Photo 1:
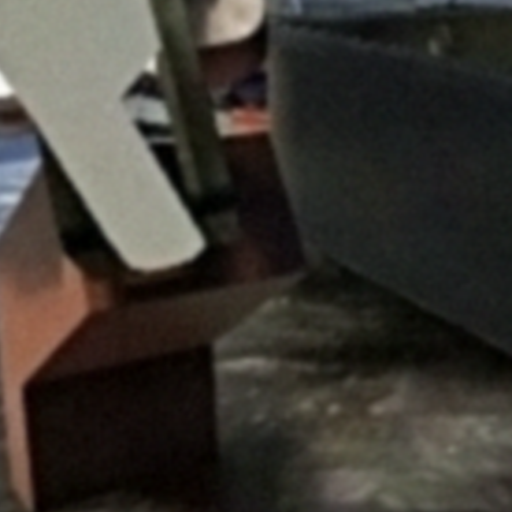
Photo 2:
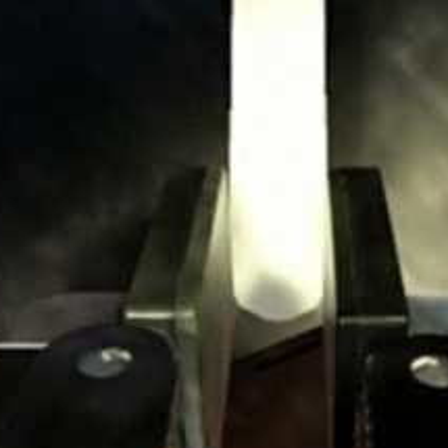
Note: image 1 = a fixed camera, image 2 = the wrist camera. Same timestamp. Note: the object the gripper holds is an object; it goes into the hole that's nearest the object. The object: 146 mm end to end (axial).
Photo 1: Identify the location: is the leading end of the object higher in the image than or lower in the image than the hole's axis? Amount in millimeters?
0.0 mm

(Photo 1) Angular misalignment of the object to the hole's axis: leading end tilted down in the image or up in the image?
up

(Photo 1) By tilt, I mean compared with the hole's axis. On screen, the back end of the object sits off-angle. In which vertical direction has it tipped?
Down

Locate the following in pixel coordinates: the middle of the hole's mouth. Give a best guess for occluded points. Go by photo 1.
[161, 273]

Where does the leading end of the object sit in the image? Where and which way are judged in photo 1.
[168, 262]

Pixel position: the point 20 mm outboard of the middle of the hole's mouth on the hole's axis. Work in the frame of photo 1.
[199, 235]

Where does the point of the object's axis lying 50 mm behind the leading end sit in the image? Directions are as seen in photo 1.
[118, 161]

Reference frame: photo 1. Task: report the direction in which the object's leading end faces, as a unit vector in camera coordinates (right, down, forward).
[-0.18, 0.27, 0.94]

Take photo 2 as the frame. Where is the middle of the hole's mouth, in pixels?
[295, 353]

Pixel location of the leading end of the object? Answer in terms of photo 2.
[280, 317]

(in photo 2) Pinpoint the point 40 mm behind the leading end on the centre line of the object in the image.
[271, 24]

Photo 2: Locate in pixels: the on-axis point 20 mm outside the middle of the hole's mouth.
[229, 229]

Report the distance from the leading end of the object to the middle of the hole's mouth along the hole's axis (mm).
5.8 mm

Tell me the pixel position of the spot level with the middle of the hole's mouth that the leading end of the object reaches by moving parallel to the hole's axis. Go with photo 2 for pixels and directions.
[298, 352]

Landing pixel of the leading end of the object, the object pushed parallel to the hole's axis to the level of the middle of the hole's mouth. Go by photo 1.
[158, 272]

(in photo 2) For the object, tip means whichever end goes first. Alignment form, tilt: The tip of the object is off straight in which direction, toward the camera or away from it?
The tip is off straight by 8° away from the camera.

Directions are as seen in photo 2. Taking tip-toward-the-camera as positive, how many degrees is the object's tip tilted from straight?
-8 degrees

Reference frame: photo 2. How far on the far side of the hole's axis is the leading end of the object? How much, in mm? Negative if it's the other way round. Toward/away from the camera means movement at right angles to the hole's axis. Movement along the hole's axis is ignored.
-0.3
